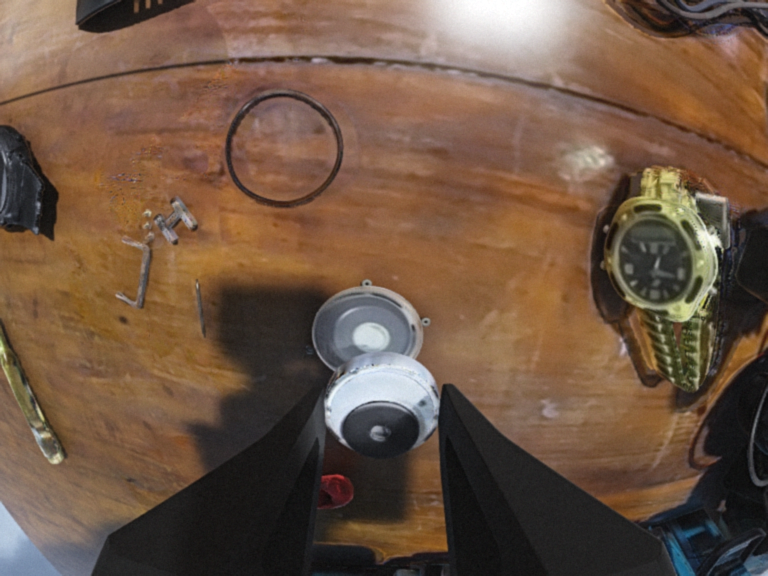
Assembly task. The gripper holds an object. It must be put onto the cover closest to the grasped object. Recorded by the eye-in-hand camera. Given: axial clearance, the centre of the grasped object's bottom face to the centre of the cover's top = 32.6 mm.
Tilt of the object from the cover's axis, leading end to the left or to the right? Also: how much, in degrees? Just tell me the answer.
left, 1°
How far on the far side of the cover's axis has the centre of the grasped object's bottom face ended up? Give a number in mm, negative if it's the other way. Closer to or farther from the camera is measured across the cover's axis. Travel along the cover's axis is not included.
+2.3
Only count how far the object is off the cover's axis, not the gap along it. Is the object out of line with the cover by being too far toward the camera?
No
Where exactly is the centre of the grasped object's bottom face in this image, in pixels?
(382, 400)
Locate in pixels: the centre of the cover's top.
(370, 341)
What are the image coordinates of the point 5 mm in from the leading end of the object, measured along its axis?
(382, 410)
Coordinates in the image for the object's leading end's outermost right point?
(438, 402)
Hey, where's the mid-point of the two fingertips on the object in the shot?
(382, 402)
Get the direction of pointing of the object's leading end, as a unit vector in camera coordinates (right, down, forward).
[0.00, -0.34, 0.94]
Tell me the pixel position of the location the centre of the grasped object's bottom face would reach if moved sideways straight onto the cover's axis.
(364, 393)
